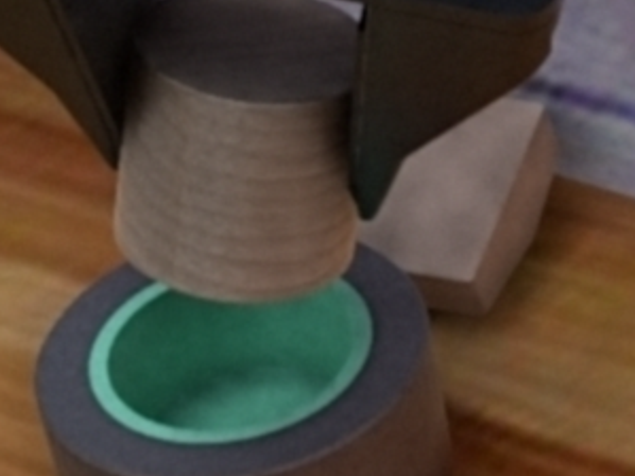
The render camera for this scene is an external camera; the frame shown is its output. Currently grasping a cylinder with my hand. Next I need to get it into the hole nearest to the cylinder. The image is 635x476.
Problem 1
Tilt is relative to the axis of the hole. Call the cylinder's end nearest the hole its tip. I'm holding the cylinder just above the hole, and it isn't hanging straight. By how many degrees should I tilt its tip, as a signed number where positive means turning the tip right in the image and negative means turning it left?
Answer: 15.8°
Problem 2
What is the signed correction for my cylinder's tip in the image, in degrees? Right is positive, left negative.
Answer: 15.8°
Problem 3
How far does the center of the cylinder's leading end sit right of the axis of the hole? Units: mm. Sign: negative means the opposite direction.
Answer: 3.4
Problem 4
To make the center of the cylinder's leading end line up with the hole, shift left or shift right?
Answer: left
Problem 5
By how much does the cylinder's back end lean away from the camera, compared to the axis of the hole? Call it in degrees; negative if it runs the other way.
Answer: 3.9
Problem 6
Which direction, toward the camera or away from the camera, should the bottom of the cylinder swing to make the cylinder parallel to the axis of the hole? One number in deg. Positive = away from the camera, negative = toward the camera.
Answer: 3.9
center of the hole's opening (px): (230, 347)
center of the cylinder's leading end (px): (233, 239)
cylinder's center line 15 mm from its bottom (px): (245, 138)
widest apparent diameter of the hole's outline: 251 px
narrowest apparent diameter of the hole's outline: 156 px
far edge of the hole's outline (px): (214, 272)
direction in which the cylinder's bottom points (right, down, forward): [-0.15, 0.84, 0.53]
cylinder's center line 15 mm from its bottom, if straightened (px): (213, 146)
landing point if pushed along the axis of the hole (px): (257, 345)
